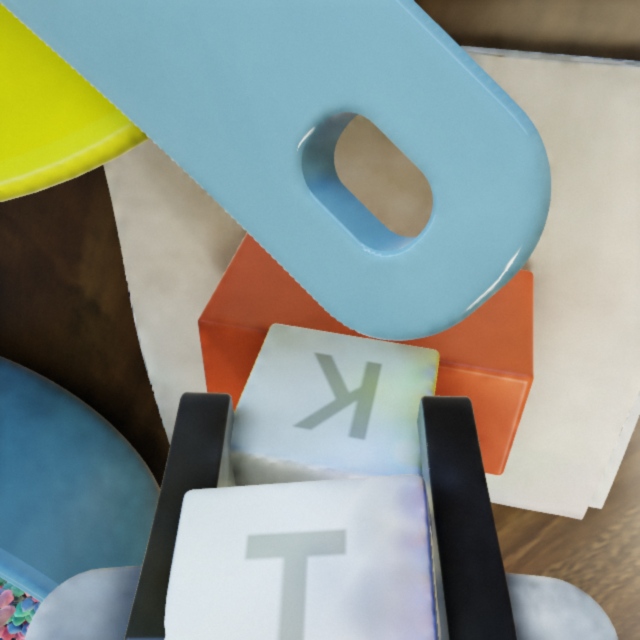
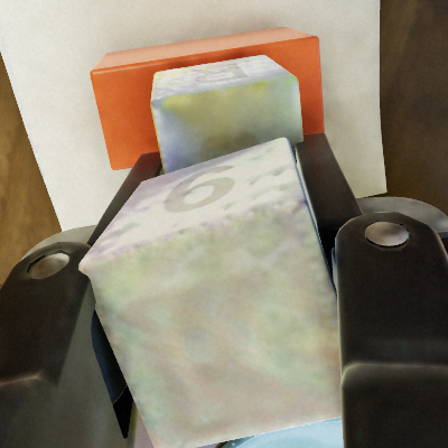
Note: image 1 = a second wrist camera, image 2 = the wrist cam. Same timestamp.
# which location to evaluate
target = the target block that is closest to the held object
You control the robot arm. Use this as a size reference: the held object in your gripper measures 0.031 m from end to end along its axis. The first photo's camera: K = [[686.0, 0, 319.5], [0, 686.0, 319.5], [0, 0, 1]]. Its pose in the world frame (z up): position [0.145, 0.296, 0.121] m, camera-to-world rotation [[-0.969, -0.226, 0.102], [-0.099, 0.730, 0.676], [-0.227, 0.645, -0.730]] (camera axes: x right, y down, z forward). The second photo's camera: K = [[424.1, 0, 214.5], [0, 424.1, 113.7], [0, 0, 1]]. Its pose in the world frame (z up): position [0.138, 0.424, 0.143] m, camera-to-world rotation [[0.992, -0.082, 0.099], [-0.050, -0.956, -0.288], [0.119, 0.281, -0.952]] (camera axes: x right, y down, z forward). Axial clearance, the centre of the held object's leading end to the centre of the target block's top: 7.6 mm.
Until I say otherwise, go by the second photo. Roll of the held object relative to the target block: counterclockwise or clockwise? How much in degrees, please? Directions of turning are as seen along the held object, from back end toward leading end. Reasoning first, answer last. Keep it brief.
Across its leading end, its midline runs from (165, 247) to (310, 207)
Matched to the target block, that would run from (161, 235) to (313, 220)
So it's rolled about 11° counterclockwise
Answer: 11° counterclockwise

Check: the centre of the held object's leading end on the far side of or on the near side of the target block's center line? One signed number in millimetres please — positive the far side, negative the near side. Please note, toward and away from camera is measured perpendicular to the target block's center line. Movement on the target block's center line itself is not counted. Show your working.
The second photo: leading end at (235, 228), target block at (235, 157)
The first photo: leading end at (322, 532), target block at (316, 524)
Let g be the gap along the axis, d the offset away from the second photo's camera, and s the offset to the right in the second photo
s ≈ -4.6 mm
In the second photo it looks 12.4 mm out along the axis: 0.41 g + 0.91 d + 0.06 s = 12.4
In the first photo it looks 0.7 mm out along the axis: 0.86 g - 0.49 d + 0.16 s = 0.7
Solving: g = 7.6 mm, d = 10.5 mm
Answer: 10.5

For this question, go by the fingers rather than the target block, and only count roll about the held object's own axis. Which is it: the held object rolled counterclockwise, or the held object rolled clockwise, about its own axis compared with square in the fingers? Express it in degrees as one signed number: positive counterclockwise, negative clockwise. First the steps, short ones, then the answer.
Across its leading end, its midline runs from (165, 247) to (310, 207)
Square in the fingers, that would run from (161, 235) to (313, 220)
So it's rolled about 10° counterclockwise
Answer: 10

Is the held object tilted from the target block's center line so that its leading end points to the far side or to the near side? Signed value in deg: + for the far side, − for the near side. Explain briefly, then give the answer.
Leading end at (235, 228)
30 mm back along its center line: (225, 338)
If it were straight, that would be at (275, 355)
The difference has a component of 28.2 px to the near side
At about 6.29 px/mm, that's 28.2 / 6.29 = 4.5 mm
Its back end leans asin(4.5 / 30) = 9° that way, so its leading end points to the far side
Answer: 9
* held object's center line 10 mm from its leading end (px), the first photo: (320, 608)
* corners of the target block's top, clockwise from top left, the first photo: (216, 447), (422, 487), (403, 592), (232, 553)
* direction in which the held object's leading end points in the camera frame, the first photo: [0.03, -0.75, 0.67]
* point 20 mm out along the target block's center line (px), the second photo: (255, 205)
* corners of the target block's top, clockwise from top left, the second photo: (149, 101), (299, 75), (311, 208), (175, 234)
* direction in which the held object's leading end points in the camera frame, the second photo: [0.09, -0.20, 0.98]
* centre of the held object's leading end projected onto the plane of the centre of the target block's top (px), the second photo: (229, 208)
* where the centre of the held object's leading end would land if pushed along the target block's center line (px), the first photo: (334, 485)

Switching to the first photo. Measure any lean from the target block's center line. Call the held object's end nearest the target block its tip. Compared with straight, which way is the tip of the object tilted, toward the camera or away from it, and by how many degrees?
Toward the camera, 5°

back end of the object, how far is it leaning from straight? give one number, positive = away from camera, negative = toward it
+5°

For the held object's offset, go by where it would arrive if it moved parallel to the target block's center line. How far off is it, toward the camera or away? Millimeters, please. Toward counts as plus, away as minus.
+11.4 mm

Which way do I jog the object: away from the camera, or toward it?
away
